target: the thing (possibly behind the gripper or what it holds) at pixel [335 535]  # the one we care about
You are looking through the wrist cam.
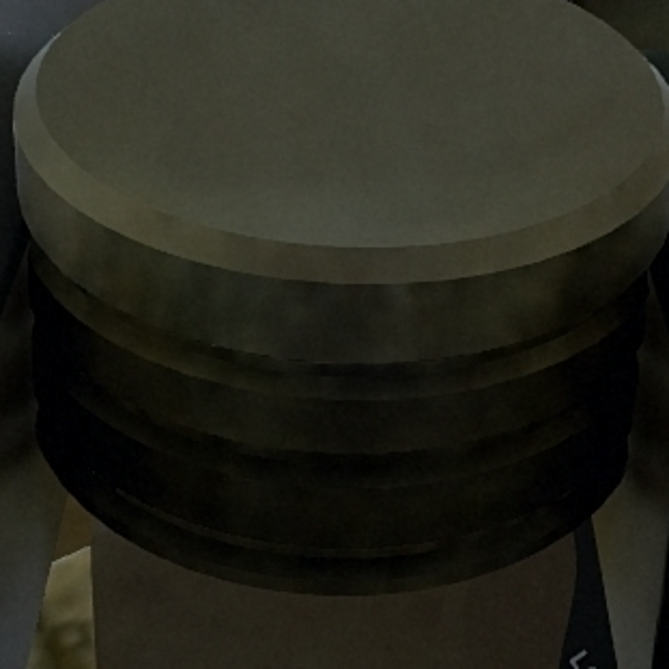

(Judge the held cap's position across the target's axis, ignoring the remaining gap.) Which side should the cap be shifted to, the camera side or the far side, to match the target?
The camera side, 3.8 mm.

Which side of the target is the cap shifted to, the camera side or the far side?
The far side, 3.8 mm.

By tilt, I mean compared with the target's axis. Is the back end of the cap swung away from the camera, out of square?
Yes

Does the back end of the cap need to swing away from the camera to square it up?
No
